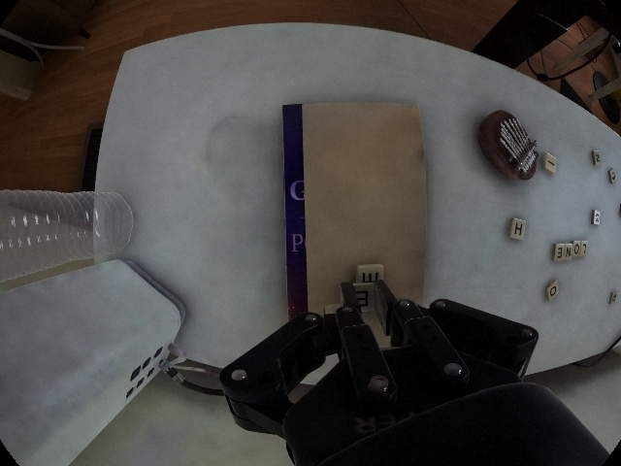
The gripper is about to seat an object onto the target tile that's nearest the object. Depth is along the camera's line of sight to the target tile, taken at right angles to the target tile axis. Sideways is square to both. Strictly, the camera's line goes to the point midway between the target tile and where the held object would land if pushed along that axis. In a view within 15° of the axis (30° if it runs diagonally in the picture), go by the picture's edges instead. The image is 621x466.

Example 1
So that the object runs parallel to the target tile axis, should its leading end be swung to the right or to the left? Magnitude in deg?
Unclear from this view: somewhere between 1° left and 28° right. I'd look again from closer, or from another side.
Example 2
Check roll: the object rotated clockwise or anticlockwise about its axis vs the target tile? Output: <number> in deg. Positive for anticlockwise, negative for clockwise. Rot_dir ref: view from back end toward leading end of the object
0
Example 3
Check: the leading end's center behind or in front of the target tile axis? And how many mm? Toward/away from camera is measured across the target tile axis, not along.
behind, 5.7 mm
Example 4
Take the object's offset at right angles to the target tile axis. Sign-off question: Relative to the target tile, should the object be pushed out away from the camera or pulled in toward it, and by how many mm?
In toward the camera, 5.7 mm
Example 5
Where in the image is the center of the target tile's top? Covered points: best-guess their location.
(370, 278)
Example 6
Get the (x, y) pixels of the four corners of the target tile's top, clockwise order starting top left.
(356, 265), (383, 264), (382, 290), (356, 292)
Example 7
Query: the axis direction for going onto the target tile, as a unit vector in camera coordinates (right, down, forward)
[0.07, -0.09, 0.99]
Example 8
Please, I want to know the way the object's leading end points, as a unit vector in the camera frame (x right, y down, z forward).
[0.01, -0.08, 1.00]
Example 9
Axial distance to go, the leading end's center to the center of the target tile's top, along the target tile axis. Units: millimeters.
9.4 mm
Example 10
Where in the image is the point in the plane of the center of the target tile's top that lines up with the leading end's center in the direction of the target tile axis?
(359, 291)
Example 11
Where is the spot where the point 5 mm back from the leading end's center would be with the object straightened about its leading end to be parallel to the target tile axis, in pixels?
(361, 298)
